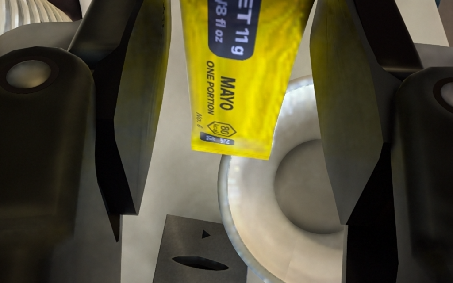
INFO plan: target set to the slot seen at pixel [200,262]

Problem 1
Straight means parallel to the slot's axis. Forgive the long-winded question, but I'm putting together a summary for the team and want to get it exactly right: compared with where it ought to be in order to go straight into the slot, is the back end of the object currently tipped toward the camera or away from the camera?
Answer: Toward
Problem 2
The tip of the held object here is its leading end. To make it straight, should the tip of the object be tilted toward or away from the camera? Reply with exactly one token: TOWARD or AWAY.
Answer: TOWARD
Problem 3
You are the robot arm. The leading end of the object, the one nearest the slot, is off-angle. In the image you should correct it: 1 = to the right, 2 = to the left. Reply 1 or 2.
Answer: 2
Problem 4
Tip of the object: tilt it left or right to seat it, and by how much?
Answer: Left by 5°
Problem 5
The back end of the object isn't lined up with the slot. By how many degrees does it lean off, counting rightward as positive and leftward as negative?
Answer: -5°
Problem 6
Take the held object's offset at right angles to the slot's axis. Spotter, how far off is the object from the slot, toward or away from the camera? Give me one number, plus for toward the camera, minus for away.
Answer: -22.2 mm
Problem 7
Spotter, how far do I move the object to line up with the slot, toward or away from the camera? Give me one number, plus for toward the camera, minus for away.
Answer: +22.2 mm
